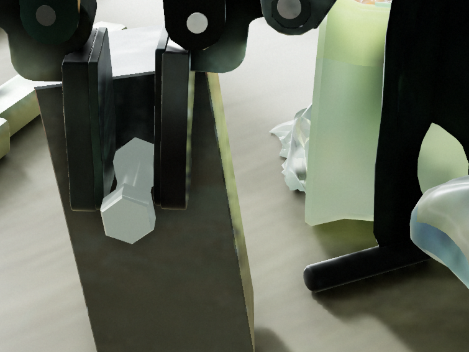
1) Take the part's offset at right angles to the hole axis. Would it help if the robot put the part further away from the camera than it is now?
Yes
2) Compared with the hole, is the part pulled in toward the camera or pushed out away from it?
Pulled in
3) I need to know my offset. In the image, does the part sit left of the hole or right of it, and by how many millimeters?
Right of it, 0.7 mm
